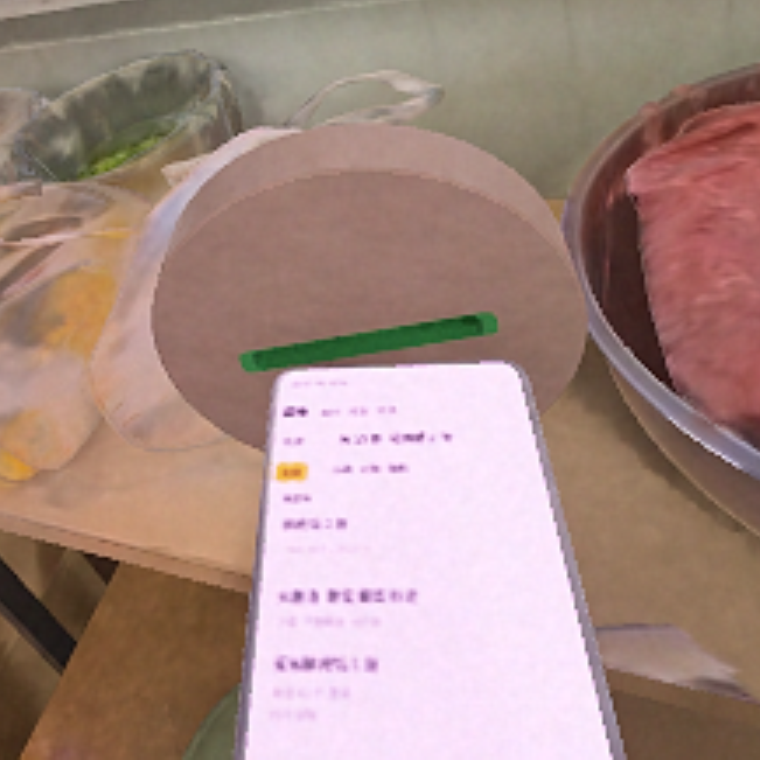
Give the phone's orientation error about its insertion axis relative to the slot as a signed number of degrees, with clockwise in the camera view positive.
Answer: 10°
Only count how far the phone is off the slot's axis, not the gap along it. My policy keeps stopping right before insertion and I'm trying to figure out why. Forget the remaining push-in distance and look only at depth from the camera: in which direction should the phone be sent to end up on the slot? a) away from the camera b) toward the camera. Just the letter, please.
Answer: a
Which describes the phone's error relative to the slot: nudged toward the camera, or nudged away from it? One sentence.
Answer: It's nudged toward the camera.
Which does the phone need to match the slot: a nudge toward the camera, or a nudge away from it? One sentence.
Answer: It needs a nudge away from the camera.
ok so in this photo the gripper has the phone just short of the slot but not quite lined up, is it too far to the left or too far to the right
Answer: too far to the right
